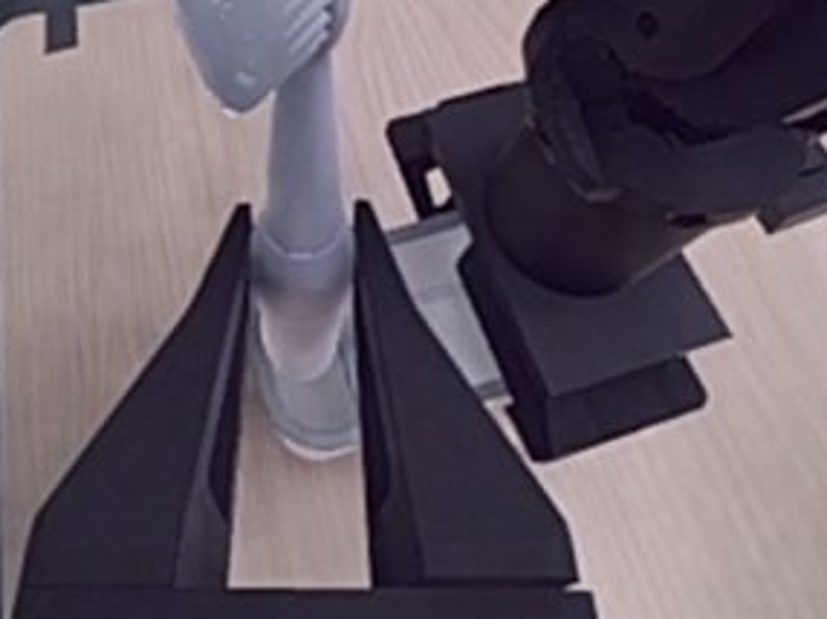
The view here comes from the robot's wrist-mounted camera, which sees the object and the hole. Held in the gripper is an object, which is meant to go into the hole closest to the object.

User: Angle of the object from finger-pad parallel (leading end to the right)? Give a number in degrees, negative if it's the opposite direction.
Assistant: 0

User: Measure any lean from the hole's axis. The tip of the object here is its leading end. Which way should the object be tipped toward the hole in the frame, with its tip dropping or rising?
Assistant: dropping

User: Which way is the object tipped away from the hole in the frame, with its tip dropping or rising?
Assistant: rising

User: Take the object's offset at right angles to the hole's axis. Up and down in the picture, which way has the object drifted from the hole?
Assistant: Down

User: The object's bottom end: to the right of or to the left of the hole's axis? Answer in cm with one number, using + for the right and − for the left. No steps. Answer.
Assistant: -0.02
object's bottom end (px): [301, 348]
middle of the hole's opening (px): [302, 350]
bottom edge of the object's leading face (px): [301, 381]
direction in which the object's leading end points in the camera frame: [-0.01, 0.42, 0.91]
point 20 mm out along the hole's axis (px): [302, 338]
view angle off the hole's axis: 12 degrees

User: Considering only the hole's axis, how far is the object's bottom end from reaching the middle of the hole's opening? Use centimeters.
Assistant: Unclear when looking along the axis: probably 0.00 to 2.20 cm. A look from the side would help.
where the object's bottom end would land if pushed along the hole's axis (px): [302, 355]
